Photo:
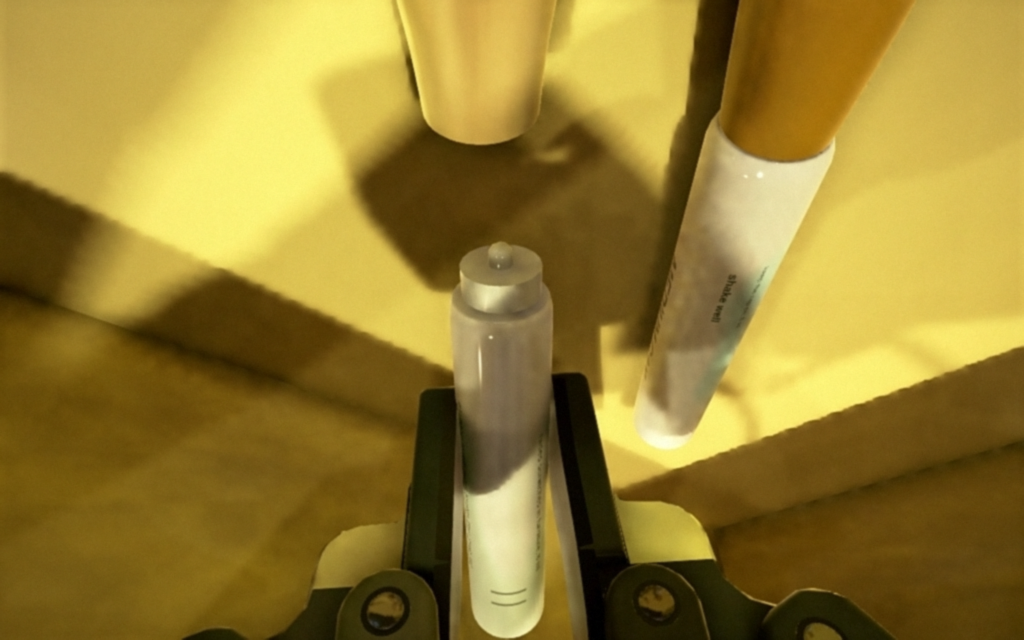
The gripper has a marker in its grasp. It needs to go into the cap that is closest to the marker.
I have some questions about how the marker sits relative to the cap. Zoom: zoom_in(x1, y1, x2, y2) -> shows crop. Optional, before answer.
zoom_in(270, 0, 720, 450)
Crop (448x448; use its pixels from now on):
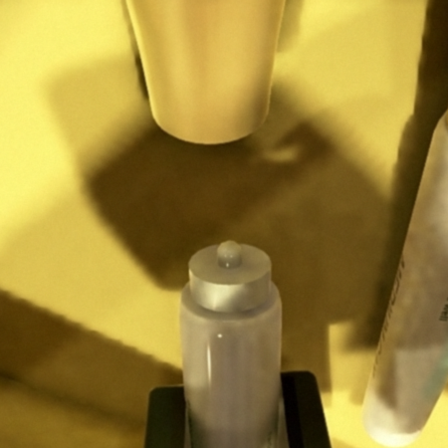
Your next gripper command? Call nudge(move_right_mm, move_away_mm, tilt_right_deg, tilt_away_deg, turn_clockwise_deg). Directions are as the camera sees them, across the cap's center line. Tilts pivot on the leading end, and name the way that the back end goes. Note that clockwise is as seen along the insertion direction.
nudge(-2.1, 5.4, 0, 19, 0)
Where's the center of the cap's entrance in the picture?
[210, 107]
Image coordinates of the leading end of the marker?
[229, 241]
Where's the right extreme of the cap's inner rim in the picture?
[262, 107]
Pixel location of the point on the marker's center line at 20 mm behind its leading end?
[231, 348]
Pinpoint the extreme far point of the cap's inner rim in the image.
[210, 77]
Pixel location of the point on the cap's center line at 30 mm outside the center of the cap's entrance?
[216, 264]
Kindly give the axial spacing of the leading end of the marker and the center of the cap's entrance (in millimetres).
19
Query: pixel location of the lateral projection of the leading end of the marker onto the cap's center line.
[214, 215]
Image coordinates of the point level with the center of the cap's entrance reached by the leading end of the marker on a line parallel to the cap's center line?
[228, 135]
